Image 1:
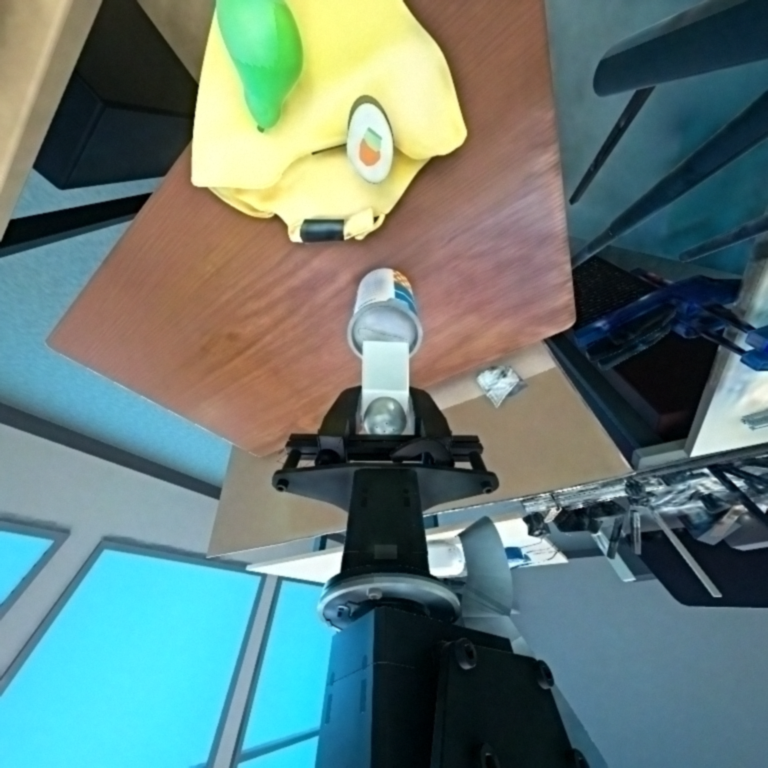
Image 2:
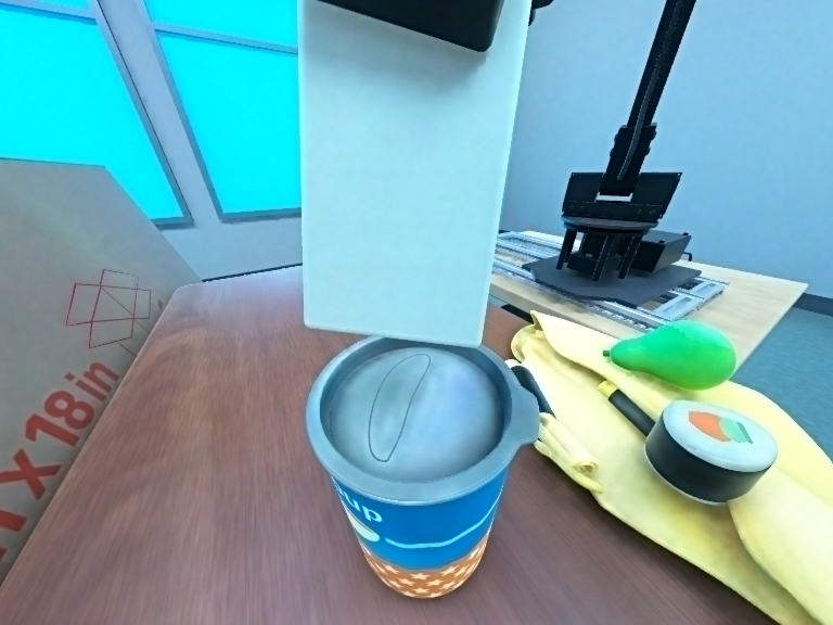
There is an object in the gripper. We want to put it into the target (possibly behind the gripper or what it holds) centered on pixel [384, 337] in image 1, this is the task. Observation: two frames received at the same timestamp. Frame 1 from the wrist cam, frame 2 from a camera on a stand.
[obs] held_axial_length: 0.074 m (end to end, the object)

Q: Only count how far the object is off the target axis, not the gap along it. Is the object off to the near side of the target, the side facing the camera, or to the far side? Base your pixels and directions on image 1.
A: far
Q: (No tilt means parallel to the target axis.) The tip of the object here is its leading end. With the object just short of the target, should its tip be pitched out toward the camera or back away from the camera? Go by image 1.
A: Out toward the camera
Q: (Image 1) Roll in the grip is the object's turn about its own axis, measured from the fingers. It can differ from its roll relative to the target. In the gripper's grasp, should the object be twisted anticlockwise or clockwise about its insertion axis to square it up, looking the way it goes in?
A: Anticlockwise
